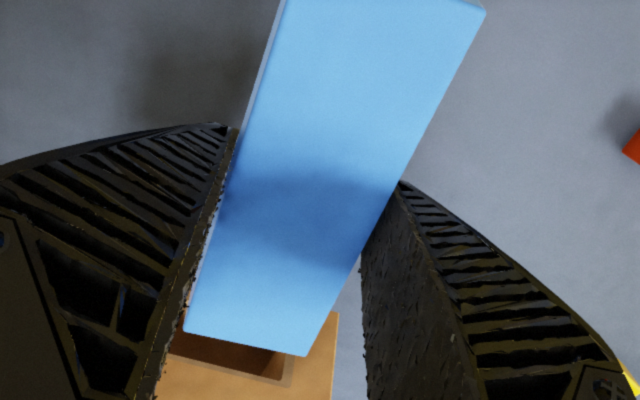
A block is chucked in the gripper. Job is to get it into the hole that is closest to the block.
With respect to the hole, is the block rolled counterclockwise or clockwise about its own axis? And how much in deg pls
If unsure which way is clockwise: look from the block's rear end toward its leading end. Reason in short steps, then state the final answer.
Across its leading end, its midline runs from [186, 308] to [306, 334]
Matched to the hole, that would run from [187, 305] to [306, 337]
So it's rolled about 3° counterclockwise
Final answer: Counterclockwise, 3 degrees
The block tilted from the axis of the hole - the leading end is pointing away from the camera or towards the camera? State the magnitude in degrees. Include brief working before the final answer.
Leading end at [247, 321]
50 mm back along its center line: [320, 145]
If it were straight, that would be at [316, 184]
The difference has a component of 40.6 px away from the camera
At about 3.89 px/mm, that's 40.6 / 3.89 = 10.4 mm
Its rear end leans asin(10.4 / 50) = 12° that way, so its leading end points towards the camera
Final answer: Towards, 12 degrees
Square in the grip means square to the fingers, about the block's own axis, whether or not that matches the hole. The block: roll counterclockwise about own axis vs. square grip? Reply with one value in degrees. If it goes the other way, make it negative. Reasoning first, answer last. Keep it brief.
Across its leading end, its midline runs from [186, 308] to [306, 334]
Square in the fingers, that would run from [186, 307] to [306, 335]
So it's rolled about 1° counterclockwise
Final answer: 1
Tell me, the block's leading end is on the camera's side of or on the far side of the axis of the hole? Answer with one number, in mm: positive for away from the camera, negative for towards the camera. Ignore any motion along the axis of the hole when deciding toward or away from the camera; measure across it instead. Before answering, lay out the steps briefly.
Leading end at [247, 321], hole at [230, 339]
Gap along the axis ≈ 19.6 mm
Pushed straight in, it lands at [229, 357]
Its miss has a component of 16.8 px towards the camera
Scale that way ≈ 3.6 px/mm
Offset = 16.8 / 3.6 = 4.7 mm
Final answer: -4.7
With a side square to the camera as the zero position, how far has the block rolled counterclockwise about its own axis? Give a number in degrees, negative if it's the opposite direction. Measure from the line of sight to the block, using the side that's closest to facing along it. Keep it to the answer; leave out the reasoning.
12
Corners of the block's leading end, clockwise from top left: [191, 285], [306, 312], [306, 359], [181, 332]
